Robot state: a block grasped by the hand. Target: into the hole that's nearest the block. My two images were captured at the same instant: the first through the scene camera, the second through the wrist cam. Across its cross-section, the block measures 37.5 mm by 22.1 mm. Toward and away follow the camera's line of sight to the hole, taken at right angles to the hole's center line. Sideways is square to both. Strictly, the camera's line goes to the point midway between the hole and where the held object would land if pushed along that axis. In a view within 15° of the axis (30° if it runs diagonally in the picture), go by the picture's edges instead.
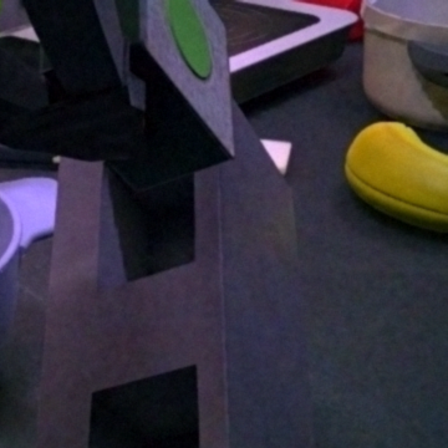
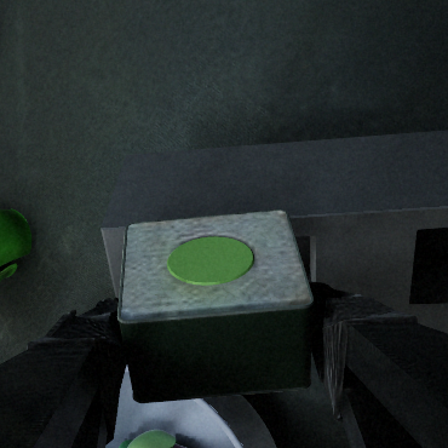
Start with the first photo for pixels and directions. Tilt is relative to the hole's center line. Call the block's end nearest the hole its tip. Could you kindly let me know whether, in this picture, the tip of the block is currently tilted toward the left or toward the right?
The tip is tilted toward the right.
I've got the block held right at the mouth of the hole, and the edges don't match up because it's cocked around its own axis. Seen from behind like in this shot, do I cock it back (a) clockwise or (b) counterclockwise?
b
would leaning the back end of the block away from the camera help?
yes
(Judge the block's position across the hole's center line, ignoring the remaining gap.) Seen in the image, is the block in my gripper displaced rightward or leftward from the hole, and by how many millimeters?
Rightward, 19.3 mm
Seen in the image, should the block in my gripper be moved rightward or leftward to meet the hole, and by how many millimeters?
Leftward, 19.3 mm
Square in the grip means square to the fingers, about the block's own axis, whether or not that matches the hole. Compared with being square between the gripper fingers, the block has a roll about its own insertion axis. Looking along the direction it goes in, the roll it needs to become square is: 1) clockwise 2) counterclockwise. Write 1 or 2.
1
